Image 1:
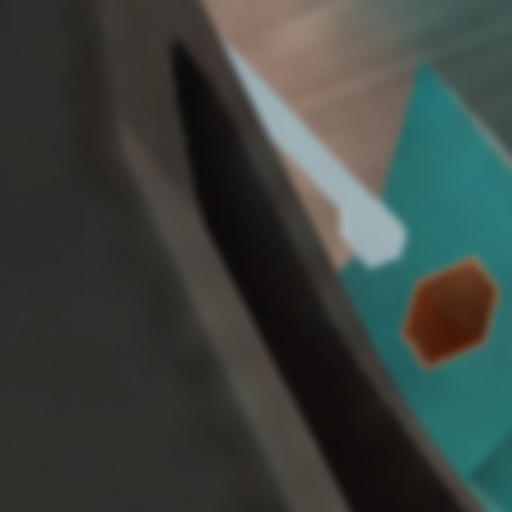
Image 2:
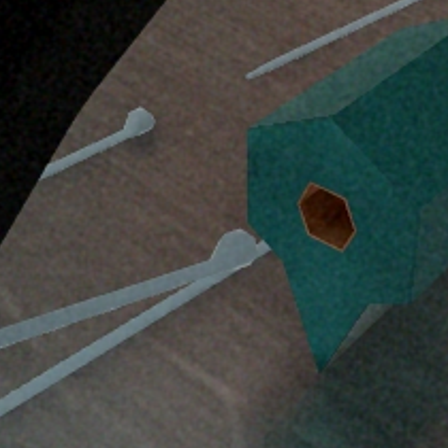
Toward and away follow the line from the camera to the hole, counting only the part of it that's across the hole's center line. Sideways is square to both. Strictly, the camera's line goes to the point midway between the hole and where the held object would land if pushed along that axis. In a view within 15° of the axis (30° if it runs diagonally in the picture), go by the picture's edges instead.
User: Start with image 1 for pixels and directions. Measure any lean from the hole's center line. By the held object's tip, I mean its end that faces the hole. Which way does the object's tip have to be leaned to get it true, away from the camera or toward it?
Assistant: Toward
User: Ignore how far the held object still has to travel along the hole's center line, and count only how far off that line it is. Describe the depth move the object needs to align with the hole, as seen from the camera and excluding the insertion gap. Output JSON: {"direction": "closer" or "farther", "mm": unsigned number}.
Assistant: {"direction": "farther", "mm": 3}
